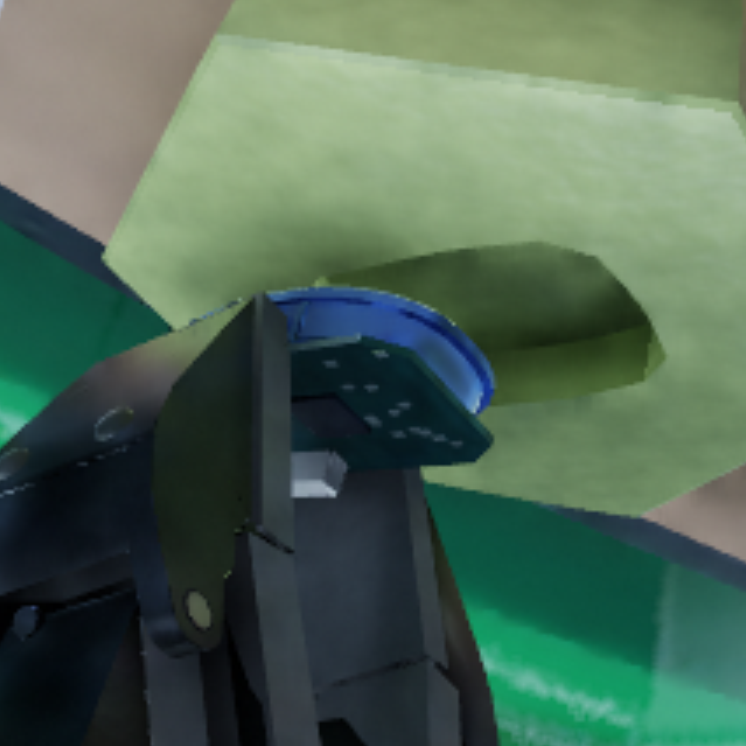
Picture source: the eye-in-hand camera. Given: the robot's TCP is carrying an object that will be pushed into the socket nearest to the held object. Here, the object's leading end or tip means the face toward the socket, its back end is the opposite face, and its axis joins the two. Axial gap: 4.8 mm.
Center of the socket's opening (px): (470, 337)
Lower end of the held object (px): (332, 353)
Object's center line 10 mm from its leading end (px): (311, 412)
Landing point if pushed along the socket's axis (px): (342, 326)
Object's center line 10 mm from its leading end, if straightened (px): (311, 412)

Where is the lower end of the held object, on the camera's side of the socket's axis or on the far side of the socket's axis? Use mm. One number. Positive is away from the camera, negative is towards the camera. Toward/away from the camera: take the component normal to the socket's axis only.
7.4

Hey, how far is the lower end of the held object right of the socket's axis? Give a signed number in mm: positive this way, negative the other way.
-17.5

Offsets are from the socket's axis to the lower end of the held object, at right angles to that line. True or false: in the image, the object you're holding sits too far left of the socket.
True
